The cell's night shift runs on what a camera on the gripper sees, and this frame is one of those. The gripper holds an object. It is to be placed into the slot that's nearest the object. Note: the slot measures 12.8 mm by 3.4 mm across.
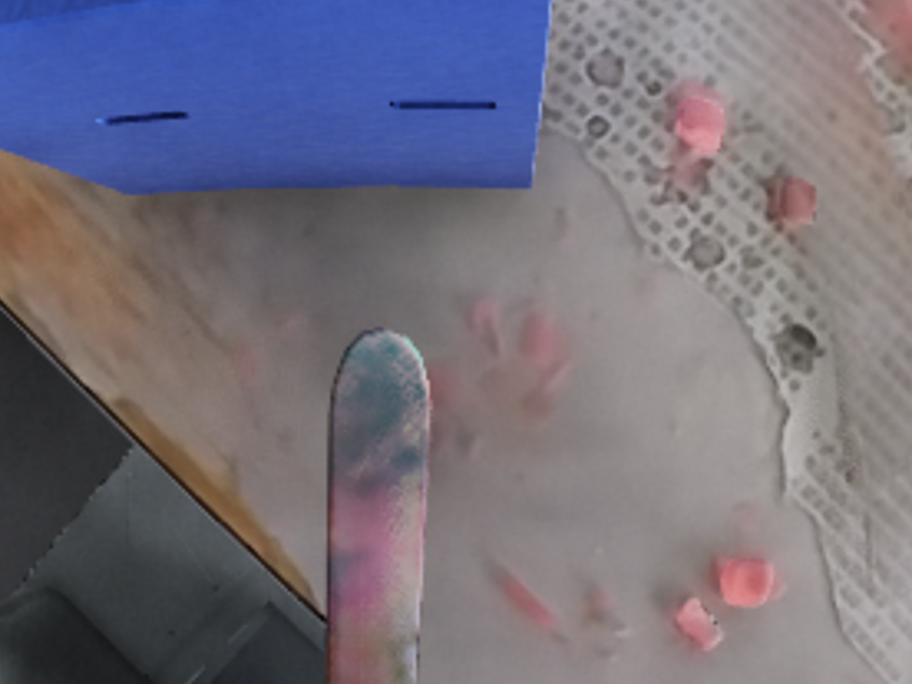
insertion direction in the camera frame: [0.02, -0.98, -0.17]
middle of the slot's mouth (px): (443, 104)

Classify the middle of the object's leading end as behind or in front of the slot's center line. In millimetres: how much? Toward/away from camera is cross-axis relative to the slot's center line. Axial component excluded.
2 mm in front

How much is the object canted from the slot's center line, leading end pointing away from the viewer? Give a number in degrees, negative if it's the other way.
2
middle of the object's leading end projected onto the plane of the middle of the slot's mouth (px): (387, 99)
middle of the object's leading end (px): (382, 327)
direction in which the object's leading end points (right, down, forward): [0.03, -0.99, -0.14]
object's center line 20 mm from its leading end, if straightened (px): (377, 496)
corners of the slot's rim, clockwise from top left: (388, 101), (496, 101), (497, 109), (392, 108)

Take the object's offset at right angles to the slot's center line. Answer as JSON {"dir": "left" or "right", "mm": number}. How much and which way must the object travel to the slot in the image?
{"dir": "right", "mm": 7}

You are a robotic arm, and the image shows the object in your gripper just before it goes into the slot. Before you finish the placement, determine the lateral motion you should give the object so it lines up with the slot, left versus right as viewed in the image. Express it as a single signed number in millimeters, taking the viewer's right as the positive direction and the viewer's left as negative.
+7 mm

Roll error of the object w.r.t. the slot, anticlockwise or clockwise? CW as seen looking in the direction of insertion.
clockwise
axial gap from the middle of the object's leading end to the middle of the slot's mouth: 28 mm
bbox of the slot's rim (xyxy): [388, 101, 497, 109]
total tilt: 2 deg
